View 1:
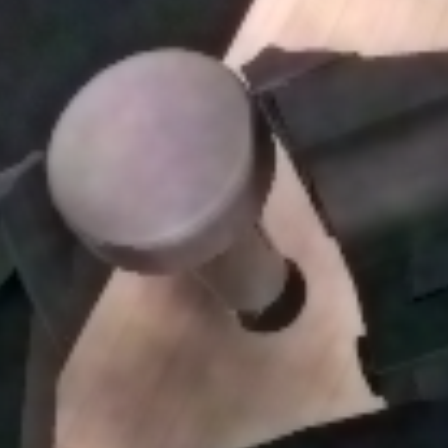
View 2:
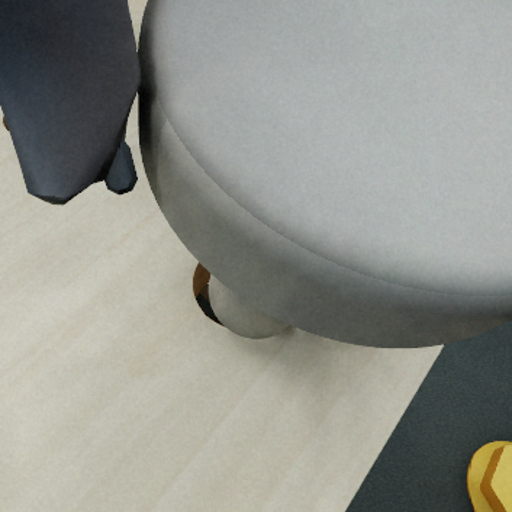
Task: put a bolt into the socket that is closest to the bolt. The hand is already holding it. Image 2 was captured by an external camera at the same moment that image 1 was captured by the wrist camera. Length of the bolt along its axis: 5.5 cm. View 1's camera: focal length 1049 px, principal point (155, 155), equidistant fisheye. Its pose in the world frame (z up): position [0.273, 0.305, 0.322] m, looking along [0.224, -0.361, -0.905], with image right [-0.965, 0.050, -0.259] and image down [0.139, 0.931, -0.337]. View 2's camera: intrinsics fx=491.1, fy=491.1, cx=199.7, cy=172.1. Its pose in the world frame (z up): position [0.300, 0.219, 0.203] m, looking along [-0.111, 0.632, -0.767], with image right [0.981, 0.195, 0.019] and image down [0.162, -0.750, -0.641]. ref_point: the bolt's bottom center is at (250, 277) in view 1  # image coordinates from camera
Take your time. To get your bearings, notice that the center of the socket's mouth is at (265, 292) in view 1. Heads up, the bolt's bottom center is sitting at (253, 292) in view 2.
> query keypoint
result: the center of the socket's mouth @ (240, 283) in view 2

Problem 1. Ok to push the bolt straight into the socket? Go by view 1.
Not yet. Swing the bolt's top 6° right and 8° toward the bottom of the picture, pivoting on its bottom. Shift the bolt 2.3 mm right and 2.5 mm toward the bottom of the picture. Then slide it straight in.
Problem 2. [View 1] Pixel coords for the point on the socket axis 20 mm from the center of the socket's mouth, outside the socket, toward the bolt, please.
(247, 267)
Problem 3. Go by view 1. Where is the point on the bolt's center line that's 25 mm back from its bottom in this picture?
(210, 224)
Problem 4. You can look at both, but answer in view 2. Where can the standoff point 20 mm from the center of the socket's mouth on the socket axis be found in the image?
(252, 214)
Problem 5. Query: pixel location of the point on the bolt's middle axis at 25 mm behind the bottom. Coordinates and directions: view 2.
(291, 229)
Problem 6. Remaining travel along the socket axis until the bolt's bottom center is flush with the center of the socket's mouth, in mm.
2.7 mm
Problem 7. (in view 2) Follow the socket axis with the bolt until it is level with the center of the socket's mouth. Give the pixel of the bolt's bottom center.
(251, 300)
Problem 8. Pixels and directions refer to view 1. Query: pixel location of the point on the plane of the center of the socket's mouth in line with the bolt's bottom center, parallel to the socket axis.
(253, 280)
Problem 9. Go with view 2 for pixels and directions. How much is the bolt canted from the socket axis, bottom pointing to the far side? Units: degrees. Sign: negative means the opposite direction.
8
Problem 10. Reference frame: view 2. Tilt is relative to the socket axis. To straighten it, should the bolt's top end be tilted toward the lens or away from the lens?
Away from the lens, 8 degrees.
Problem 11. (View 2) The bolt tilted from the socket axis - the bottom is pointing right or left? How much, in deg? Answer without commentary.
6° left
